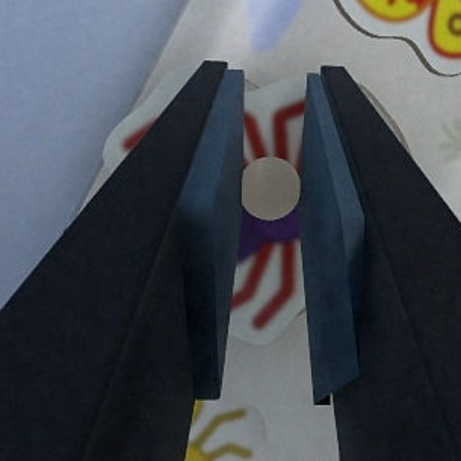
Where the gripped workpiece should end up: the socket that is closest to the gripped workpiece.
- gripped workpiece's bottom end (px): (259, 197)
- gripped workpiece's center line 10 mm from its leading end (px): (257, 208)

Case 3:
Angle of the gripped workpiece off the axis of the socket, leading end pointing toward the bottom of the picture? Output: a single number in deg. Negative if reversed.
2.4
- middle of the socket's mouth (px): (294, 192)
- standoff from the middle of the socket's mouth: 8.4 mm
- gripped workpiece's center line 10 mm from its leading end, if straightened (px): (266, 210)

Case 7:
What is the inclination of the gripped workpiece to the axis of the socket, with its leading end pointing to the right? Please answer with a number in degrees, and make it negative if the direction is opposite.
9.5
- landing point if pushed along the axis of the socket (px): (254, 189)

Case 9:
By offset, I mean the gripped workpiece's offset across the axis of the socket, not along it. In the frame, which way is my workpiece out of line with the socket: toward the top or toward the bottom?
top
